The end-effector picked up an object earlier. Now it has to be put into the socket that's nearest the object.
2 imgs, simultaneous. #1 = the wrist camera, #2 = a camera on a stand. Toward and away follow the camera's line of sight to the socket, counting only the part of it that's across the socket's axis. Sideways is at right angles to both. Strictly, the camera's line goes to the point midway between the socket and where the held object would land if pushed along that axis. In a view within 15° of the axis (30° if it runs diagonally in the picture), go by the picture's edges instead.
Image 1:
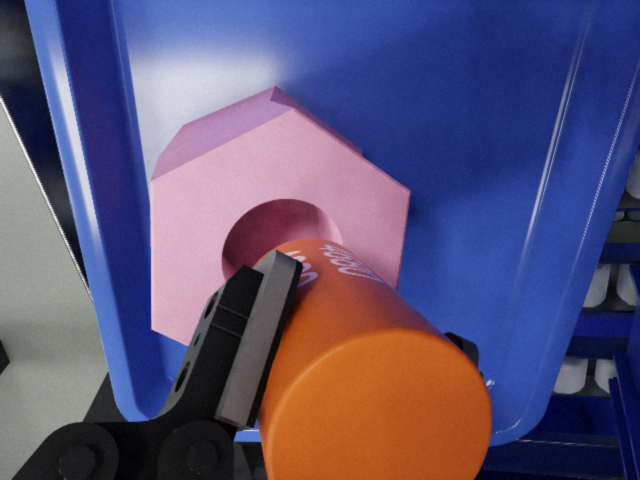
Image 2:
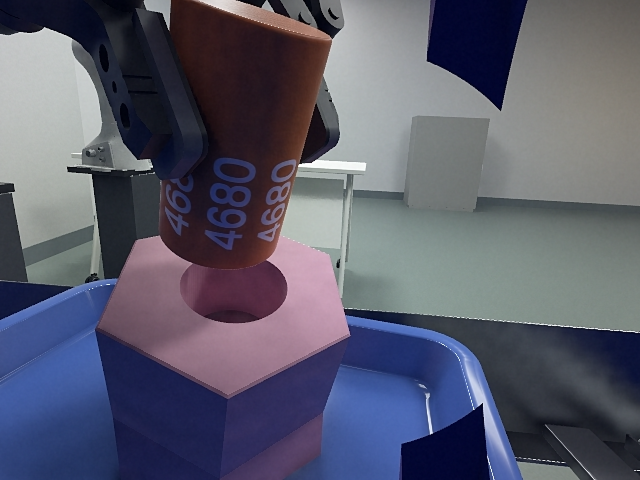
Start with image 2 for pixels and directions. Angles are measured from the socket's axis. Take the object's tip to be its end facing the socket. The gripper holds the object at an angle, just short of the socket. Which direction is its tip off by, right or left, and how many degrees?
Left, 5 degrees

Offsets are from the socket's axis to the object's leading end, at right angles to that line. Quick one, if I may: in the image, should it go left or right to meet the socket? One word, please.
right

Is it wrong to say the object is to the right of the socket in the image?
Yes

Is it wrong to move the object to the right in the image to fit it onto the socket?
No
